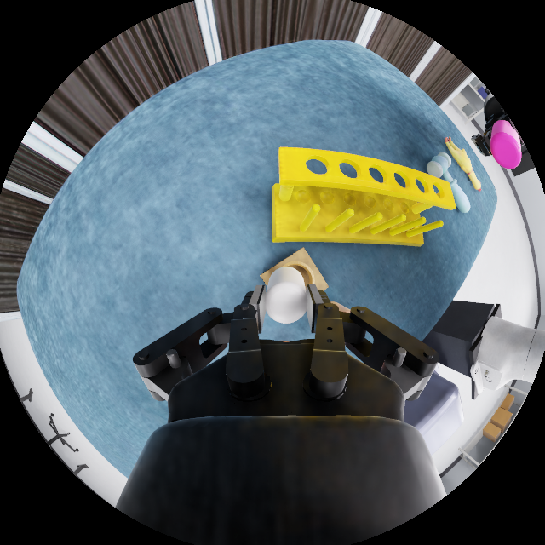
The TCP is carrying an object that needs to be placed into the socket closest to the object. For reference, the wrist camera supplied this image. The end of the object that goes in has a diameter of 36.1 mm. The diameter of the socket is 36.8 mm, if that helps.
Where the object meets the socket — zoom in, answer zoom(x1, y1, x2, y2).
zoom(230, 230, 340, 340)
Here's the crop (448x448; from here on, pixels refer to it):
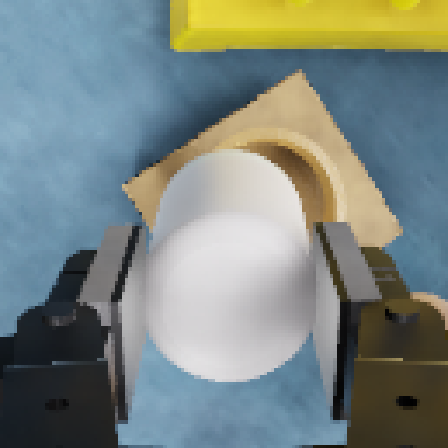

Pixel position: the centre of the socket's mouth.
(268, 207)

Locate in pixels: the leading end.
(230, 221)

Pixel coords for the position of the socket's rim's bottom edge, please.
(268, 277)

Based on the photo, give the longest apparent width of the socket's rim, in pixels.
139 px

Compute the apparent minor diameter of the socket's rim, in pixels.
135 px

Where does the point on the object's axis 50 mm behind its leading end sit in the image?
(233, 286)

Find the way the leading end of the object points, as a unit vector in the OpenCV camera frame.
[0.06, -0.19, 0.98]

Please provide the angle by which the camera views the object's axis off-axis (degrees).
14 degrees

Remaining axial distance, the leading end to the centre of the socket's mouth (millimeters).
Can't tell exactly from nearly end-on: about 0 to 20 mm. A look from the side would settle it.

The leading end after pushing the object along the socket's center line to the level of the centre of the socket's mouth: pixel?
(225, 219)

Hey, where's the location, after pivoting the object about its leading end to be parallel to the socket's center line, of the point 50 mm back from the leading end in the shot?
(255, 228)

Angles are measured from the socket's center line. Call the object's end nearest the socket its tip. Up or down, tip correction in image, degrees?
Down 13°

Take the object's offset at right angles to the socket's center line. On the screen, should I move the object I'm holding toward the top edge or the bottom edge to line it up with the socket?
top
